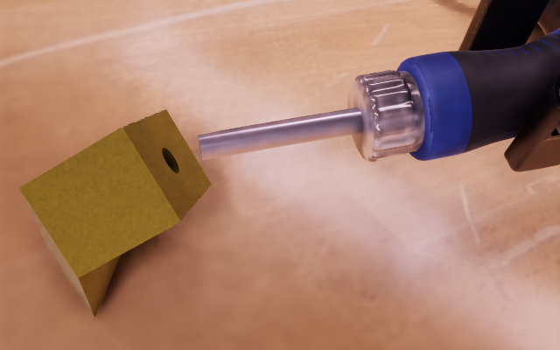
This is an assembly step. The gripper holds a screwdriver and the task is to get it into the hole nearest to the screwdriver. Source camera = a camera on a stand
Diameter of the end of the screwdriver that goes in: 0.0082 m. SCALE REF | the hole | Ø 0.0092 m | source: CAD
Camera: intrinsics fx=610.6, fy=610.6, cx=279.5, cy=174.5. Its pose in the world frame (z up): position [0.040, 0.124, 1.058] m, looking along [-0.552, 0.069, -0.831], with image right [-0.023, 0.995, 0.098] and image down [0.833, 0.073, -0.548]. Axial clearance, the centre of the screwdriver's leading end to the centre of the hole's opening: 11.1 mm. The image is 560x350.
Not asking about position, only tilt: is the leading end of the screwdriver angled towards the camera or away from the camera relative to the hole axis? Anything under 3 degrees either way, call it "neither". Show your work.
If it were straight, the screwdriver would be seen about 74° from end-on
It's seen about 92° from end-on
Its back end leans 92 - 74 = 18° away from the camera, so its leading end points towards the camera
Answer: towards
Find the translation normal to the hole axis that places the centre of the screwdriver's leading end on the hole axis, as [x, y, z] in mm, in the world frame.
[-2.6, -0.1, -1.5]
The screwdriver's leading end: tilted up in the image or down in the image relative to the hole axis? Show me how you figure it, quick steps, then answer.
Leading end at [199, 147]
50 mm back along its center line: [354, 120]
If it were straight, that would be at [343, 65]
The difference has a component of 55.6 px down in the image
At about 3.28 px/mm, that's 55.6 / 3.28 = 17.0 mm
Its back end leans asin(17.0 / 50) = 20° that way, so its leading end points up in the image
Answer: up
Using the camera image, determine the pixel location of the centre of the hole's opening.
[170, 160]
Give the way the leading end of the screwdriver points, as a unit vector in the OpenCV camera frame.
[-0.97, 0.18, -0.16]
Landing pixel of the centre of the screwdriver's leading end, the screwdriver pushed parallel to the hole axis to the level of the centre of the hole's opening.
[169, 164]
